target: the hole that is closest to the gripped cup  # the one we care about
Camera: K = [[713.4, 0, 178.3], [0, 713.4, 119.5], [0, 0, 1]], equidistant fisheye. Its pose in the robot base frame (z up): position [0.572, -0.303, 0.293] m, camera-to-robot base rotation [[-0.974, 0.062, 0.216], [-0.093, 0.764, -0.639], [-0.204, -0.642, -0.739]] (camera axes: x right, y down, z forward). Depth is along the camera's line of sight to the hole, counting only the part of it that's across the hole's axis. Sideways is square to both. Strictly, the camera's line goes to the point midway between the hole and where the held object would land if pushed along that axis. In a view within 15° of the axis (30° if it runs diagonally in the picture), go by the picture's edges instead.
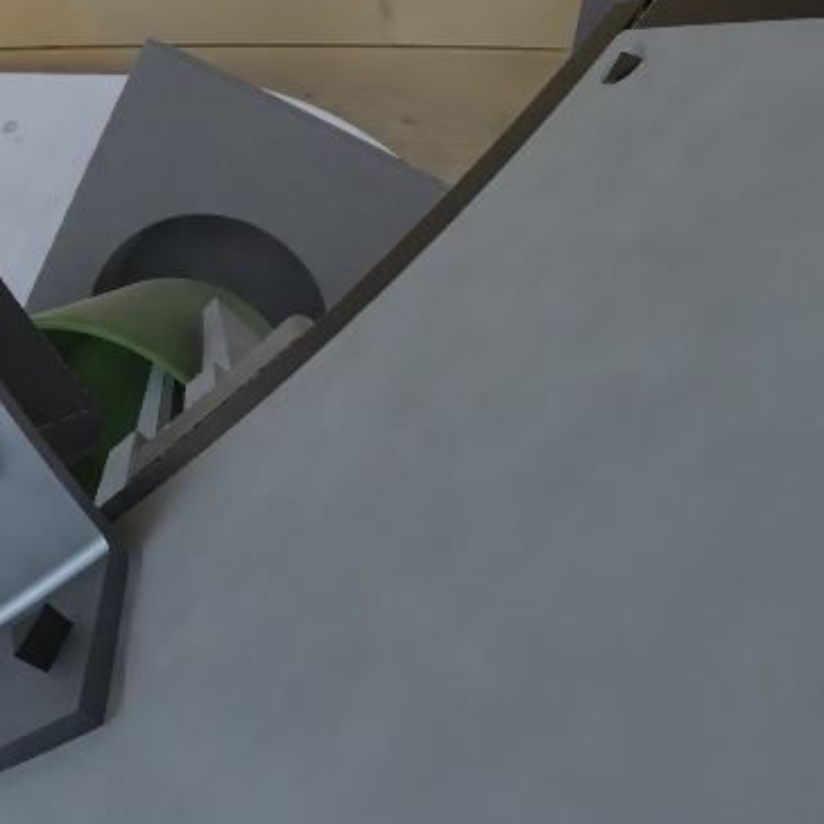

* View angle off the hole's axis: 22°
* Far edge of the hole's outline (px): x=145, y=424
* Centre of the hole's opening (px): x=204, y=335
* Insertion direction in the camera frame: [0.24, -0.02, 0.97]
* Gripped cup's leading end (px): x=175, y=396
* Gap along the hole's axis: 8.2 mm

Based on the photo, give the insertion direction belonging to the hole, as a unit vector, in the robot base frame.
[-0.03, -0.66, -0.75]
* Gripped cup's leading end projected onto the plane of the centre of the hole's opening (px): x=181, y=387

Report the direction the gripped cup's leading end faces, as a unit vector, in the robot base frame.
[-0.02, -0.55, -0.84]

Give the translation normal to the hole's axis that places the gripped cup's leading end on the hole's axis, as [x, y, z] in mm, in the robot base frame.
[-8.6, -13.3, 12.0]
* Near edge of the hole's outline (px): x=269, y=233

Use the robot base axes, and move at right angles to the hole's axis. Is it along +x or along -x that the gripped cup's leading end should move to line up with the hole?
-x
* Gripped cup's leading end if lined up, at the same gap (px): x=198, y=344

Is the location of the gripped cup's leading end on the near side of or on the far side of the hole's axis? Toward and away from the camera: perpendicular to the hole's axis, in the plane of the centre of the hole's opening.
Far side

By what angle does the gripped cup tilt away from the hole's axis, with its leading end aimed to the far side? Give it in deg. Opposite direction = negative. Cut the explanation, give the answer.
7

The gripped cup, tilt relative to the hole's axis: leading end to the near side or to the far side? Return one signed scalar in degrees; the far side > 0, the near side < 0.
7
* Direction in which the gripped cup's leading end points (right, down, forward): [0.24, 0.12, 0.96]
